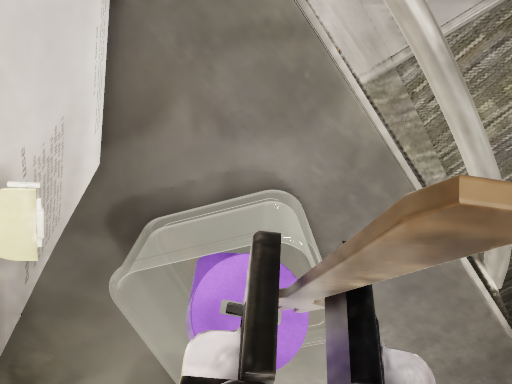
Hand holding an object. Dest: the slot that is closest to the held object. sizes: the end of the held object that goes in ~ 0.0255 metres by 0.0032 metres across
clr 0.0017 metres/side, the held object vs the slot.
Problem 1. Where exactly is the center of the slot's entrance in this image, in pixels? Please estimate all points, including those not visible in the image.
(251, 312)
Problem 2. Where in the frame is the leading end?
(271, 305)
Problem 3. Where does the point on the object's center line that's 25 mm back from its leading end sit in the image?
(280, 301)
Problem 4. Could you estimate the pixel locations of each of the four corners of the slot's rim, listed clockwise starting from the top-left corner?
(227, 301), (276, 311), (274, 322), (225, 313)
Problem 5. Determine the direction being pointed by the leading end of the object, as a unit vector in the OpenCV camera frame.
[-0.10, 0.28, 0.96]
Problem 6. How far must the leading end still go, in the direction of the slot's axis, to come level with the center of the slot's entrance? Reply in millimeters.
Hard to tell when looking along the axis: roughly 77 to 107 mm. A look from the side would help.
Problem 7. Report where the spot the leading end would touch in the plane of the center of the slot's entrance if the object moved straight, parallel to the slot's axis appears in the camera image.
(240, 323)
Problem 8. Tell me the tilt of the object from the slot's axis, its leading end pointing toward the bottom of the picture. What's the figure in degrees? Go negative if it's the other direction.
-4
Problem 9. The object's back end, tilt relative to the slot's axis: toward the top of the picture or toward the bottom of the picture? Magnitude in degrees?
4° down
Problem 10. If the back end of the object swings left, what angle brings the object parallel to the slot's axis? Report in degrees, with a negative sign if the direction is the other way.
-5
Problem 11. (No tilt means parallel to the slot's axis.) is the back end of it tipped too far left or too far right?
left
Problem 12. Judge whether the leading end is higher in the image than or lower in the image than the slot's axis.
Lower
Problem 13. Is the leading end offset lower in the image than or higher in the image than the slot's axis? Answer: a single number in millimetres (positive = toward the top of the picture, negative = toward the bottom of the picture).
-6.5
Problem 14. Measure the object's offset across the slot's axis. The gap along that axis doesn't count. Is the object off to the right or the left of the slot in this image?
The left
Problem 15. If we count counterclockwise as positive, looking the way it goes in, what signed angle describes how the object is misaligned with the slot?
3°
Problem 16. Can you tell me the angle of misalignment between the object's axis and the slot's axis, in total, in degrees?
6
